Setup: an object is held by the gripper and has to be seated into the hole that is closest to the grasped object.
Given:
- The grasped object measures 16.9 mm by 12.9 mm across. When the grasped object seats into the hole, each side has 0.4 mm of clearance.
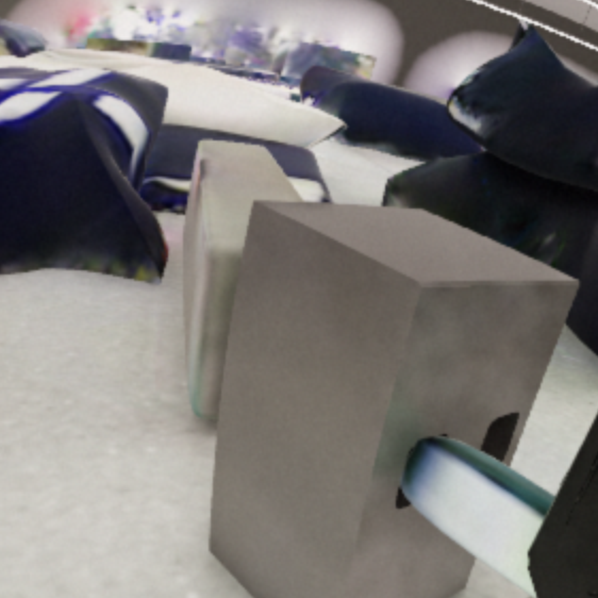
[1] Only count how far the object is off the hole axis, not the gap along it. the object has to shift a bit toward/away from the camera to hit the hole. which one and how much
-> away, 8 mm

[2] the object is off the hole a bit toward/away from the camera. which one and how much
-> toward, 8 mm

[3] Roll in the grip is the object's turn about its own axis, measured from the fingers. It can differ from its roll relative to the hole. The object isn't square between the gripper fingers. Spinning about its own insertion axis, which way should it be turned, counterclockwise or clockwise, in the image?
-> counterclockwise

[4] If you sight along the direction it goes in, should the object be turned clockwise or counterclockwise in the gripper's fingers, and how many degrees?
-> Counterclockwise, 11 degrees

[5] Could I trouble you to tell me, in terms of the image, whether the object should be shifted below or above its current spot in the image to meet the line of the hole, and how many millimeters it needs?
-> Below, 2 mm

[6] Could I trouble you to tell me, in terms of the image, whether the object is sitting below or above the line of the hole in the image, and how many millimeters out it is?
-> Above, 2 mm

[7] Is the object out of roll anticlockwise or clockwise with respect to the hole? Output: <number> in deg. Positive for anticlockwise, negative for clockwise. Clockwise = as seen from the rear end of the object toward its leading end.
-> -16
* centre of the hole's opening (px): [421, 471]
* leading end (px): [414, 457]
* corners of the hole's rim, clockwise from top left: [410, 444], [452, 431], [432, 495], [391, 512]
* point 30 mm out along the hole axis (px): [527, 547]
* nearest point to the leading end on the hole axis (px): [425, 474]
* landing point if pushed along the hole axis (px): [410, 454]
